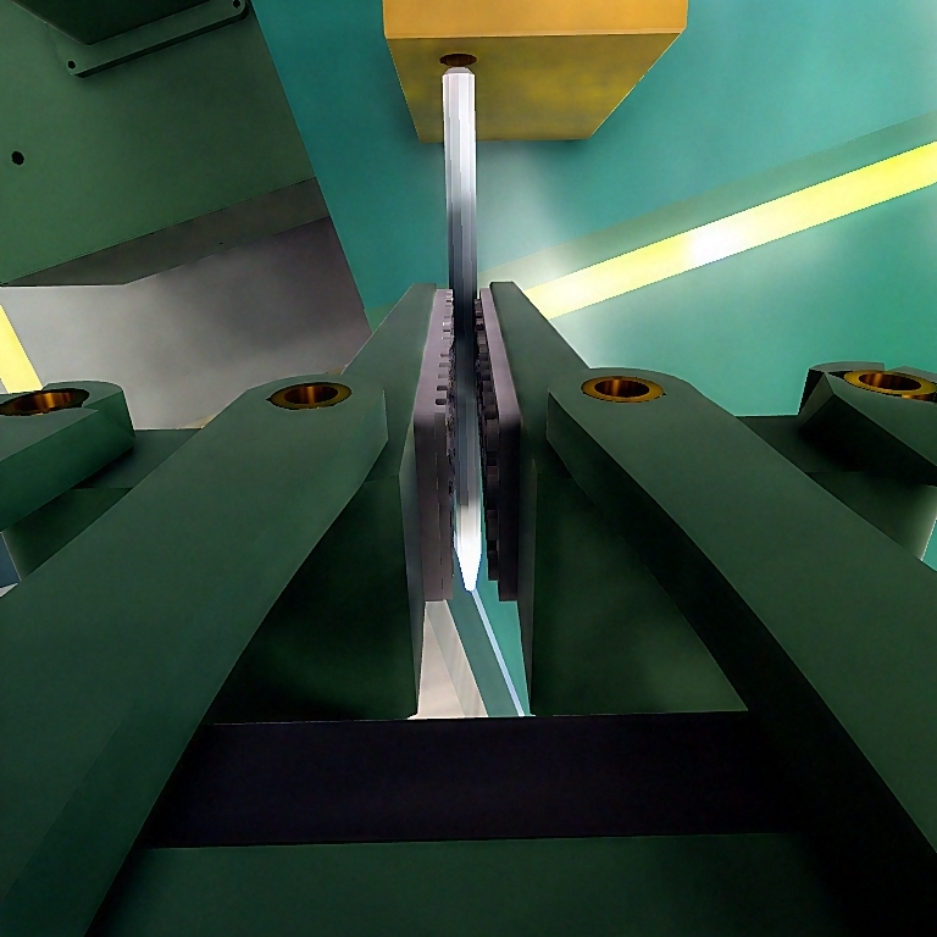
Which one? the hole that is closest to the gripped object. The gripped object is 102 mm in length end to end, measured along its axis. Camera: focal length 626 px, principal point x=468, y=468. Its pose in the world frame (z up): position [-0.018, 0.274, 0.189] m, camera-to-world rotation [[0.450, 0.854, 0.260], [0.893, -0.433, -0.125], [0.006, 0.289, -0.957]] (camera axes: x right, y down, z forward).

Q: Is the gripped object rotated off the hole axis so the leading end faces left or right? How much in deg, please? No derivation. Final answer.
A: 0°

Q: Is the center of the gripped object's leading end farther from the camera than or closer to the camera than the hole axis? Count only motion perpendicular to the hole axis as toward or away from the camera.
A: Closer

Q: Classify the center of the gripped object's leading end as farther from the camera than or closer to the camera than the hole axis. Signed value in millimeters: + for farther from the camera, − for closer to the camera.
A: -4.2

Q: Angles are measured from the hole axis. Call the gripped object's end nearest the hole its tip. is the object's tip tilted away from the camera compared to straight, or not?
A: no

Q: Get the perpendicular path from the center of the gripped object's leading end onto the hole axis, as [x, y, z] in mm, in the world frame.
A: [0.0, 0.0, -4.2]

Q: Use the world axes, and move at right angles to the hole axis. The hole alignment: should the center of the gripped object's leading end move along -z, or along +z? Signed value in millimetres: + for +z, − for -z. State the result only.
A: -4.2

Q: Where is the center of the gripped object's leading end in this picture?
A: x=458, y=69

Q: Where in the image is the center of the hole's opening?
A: x=458, y=60

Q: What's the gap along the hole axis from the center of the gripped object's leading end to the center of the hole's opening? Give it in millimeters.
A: 2.6 mm

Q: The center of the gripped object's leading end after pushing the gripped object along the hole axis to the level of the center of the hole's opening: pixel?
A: x=457, y=51

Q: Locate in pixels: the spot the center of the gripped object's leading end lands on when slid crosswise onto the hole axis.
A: x=458, y=77

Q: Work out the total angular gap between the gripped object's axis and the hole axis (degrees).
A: 6°
